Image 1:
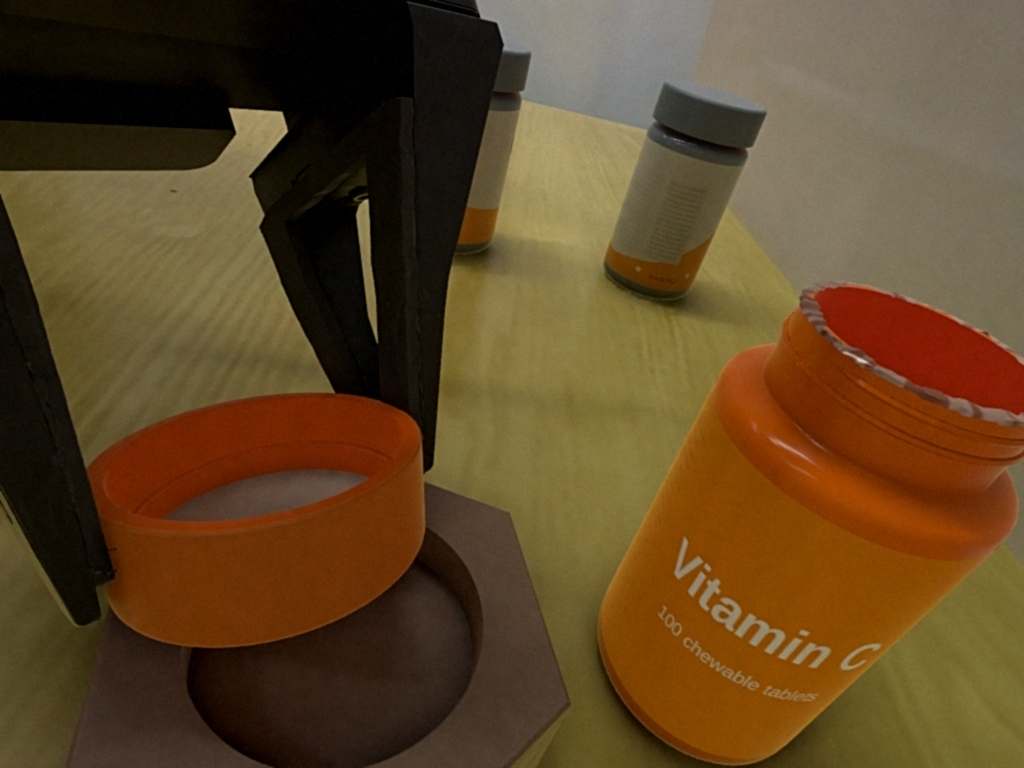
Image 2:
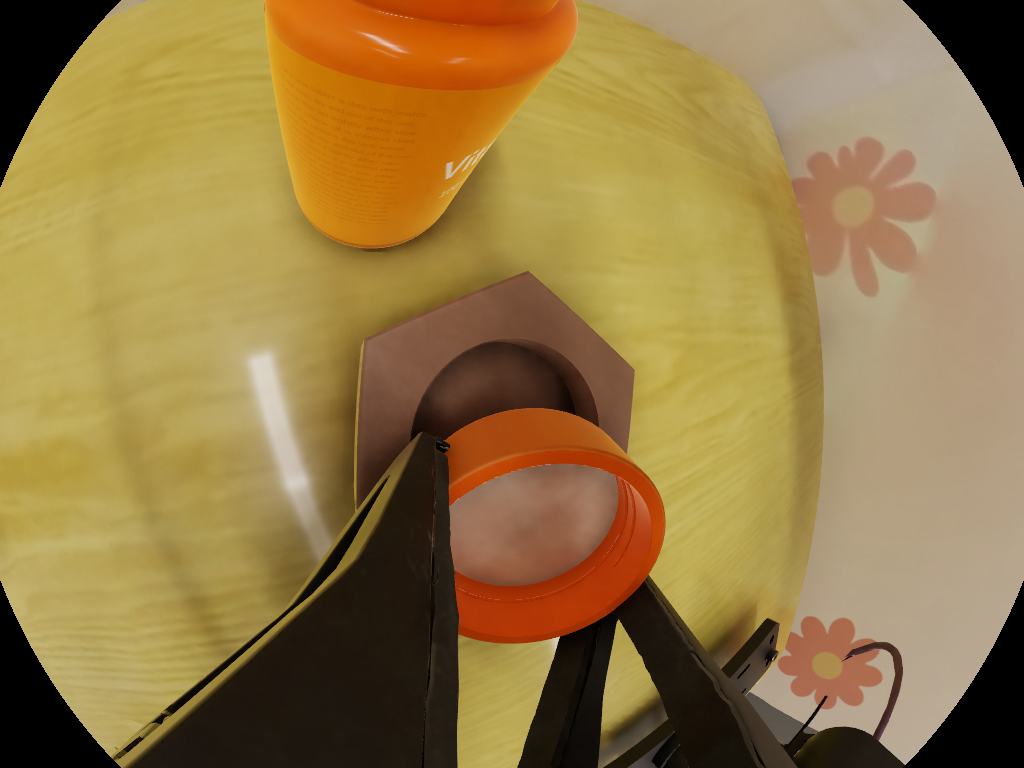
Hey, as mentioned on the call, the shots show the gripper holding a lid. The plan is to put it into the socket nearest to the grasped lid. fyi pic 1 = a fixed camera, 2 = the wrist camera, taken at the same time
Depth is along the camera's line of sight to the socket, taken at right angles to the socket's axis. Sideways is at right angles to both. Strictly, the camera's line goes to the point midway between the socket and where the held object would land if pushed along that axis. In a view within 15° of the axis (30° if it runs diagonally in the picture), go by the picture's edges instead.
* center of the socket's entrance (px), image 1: [342, 614]
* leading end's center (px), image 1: [279, 544]
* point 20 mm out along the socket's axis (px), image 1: [349, 542]
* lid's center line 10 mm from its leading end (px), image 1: [271, 492]
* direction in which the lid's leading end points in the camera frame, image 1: [0.00, 0.94, 0.34]
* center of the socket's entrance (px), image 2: [515, 443]
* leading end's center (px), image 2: [523, 510]
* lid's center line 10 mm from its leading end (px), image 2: [532, 539]
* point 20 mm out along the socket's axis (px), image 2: [557, 461]
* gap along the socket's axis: 0.0105 m
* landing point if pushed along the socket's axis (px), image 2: [504, 496]
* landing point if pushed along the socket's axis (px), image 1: [279, 580]
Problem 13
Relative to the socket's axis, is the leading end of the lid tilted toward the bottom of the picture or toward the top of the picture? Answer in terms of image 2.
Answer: up
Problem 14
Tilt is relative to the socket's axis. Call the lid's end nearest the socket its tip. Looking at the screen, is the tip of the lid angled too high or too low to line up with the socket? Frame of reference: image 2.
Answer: Too high
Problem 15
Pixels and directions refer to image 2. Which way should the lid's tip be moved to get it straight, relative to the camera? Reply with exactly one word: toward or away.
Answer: toward
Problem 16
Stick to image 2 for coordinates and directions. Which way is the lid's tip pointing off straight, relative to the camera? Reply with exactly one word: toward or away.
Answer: away
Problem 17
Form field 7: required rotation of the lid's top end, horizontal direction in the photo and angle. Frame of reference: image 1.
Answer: Right, 8.0°
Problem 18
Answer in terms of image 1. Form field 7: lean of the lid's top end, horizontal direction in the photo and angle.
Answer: Left, 8.0°
